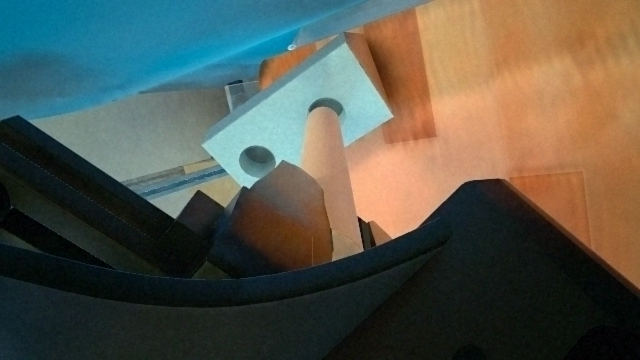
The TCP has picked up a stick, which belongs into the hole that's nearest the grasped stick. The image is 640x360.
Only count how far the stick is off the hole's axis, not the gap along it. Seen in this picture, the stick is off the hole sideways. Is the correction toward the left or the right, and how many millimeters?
Toward the right, 1.8 mm
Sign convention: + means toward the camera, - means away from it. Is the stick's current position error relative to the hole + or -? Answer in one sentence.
The error is +.
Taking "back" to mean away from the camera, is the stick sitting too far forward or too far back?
too far forward
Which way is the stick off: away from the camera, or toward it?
toward
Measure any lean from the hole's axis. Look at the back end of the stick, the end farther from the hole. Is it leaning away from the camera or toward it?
Toward it
